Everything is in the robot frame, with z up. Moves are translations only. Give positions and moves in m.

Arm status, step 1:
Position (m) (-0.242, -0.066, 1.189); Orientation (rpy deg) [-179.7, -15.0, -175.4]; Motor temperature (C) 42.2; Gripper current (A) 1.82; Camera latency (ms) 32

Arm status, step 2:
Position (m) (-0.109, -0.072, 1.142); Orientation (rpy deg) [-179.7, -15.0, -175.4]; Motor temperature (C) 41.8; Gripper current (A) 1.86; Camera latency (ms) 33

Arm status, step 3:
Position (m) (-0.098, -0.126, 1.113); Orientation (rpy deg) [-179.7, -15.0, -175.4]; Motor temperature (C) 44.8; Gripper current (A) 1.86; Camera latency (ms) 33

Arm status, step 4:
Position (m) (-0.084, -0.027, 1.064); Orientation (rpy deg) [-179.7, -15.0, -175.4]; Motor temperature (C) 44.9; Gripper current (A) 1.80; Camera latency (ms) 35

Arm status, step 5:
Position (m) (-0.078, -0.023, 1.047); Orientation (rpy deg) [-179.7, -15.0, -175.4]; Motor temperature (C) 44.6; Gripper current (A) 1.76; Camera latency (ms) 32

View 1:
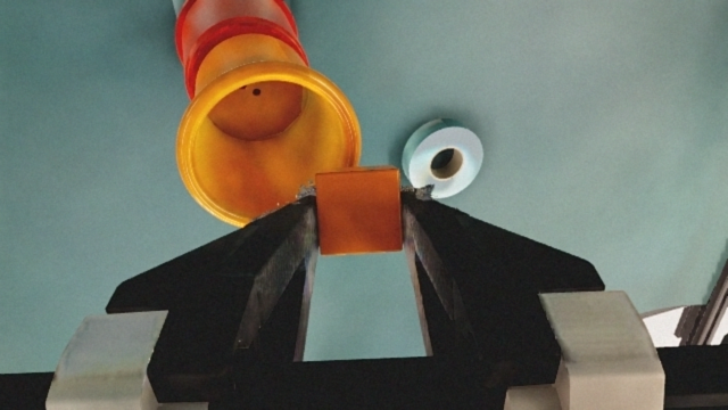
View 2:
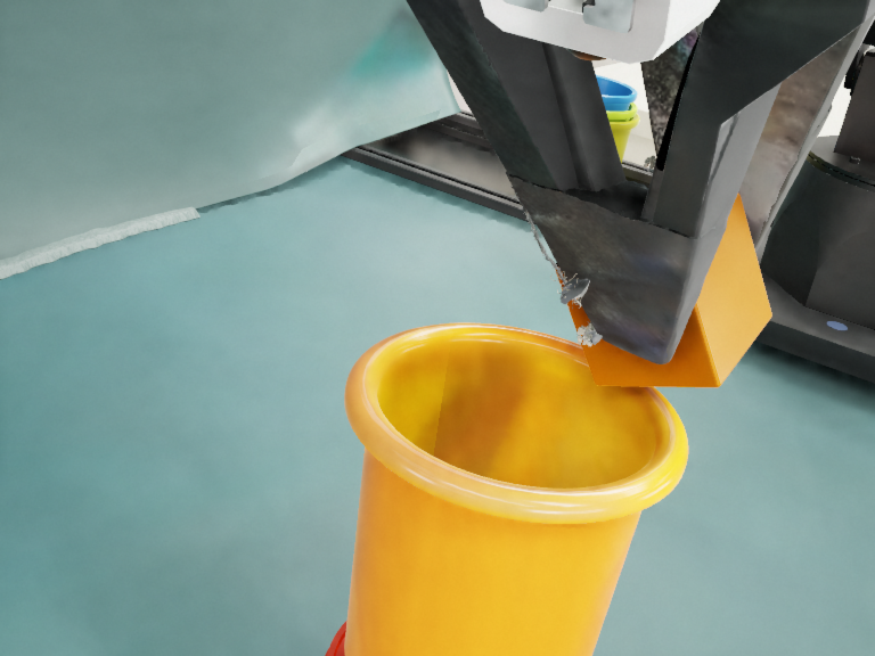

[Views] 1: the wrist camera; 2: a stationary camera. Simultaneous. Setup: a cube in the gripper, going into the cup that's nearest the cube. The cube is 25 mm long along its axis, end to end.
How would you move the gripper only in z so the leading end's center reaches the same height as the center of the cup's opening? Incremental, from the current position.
(0.000, 0.000, -0.008)
